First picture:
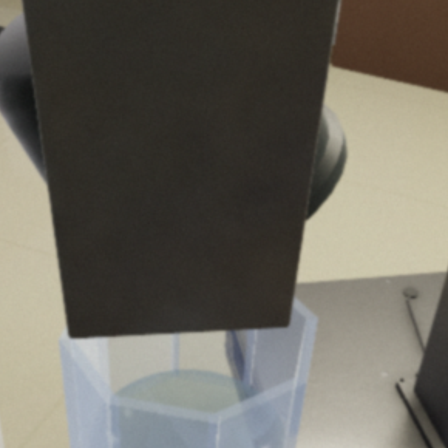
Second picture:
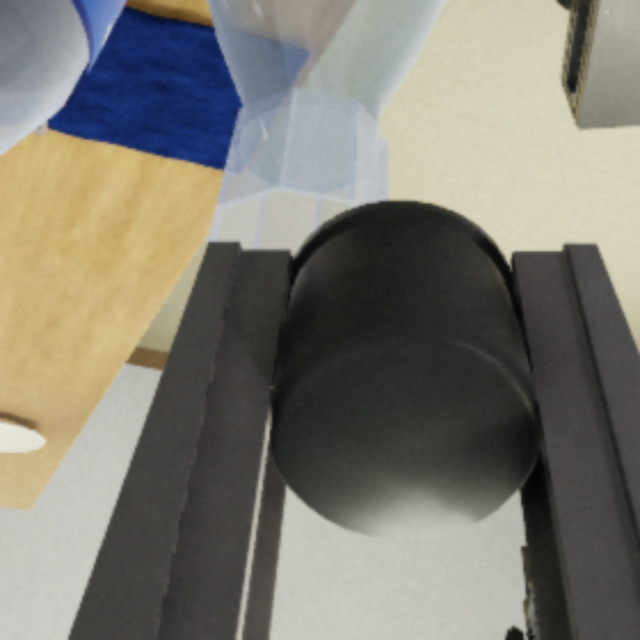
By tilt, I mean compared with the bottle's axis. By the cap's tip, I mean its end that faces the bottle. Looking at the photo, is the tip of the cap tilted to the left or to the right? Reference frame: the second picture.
To the right.

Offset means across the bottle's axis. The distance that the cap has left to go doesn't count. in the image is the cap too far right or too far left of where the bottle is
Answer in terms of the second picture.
too far right

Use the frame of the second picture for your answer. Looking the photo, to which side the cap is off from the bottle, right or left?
Right

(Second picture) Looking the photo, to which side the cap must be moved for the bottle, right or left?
Left

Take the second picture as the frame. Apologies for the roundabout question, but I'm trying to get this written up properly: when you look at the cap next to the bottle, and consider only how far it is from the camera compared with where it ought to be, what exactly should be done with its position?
Move it closer to the camera

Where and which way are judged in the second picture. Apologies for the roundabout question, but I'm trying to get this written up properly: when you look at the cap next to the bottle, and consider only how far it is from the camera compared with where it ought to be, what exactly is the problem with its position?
It's too far from the camera

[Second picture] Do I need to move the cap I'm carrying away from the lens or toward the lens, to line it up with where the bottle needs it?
I need to move it toward the lens.

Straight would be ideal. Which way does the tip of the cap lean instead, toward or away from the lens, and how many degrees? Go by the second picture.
Away from the lens, 25°

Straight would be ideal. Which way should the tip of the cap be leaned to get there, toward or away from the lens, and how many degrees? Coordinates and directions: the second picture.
Toward the lens, 25°
